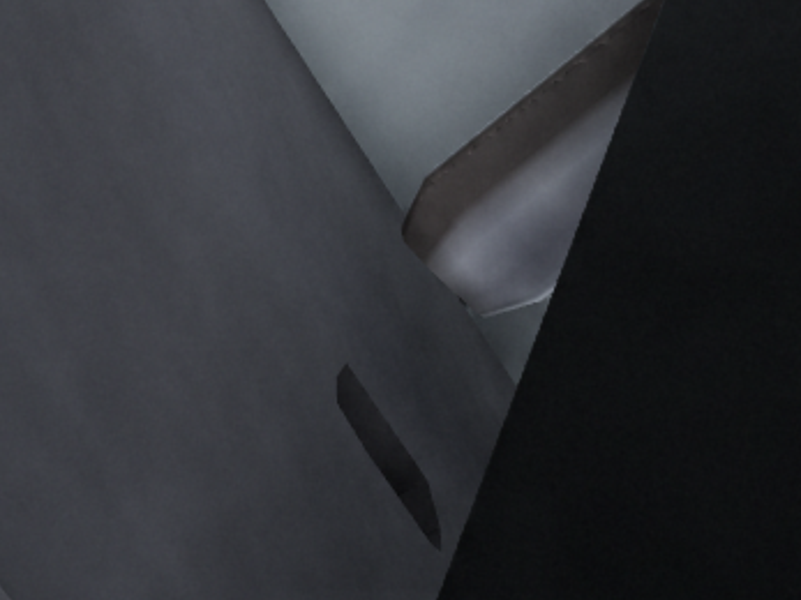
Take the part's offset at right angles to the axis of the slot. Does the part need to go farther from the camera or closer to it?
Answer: Farther from the camera, by 4.1 mm.
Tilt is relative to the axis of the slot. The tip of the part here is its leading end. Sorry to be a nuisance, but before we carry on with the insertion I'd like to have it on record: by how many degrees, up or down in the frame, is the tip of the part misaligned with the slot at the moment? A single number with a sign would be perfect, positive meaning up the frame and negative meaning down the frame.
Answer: -13°
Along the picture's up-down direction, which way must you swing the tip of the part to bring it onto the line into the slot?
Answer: Upward
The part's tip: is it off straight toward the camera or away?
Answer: Away, by 2°.
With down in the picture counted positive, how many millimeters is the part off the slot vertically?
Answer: -6.2 mm
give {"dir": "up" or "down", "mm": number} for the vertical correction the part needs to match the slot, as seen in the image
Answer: {"dir": "down", "mm": 6.2}
